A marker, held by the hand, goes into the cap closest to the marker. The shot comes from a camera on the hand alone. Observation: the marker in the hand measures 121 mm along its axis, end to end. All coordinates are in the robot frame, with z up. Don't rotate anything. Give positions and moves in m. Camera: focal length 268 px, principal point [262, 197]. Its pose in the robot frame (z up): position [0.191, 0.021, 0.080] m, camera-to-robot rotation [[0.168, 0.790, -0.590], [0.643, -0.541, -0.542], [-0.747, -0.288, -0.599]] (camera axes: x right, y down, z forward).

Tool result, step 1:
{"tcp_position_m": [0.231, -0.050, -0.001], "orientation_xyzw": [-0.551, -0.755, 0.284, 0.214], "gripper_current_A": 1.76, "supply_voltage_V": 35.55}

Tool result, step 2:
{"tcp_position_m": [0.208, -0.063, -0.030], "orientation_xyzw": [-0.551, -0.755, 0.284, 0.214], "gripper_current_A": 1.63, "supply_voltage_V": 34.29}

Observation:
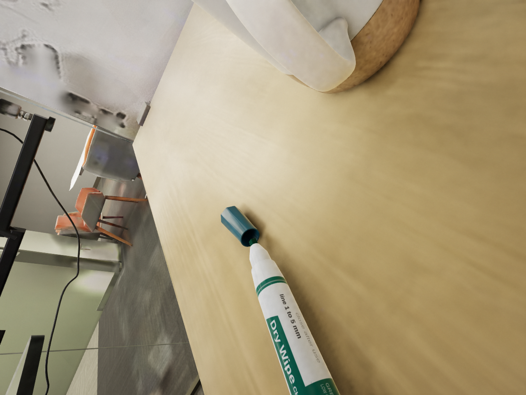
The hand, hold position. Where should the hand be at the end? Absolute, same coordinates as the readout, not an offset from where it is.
[0.208, -0.063, -0.030]

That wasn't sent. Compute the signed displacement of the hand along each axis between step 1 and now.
[-0.023, -0.013, -0.029]
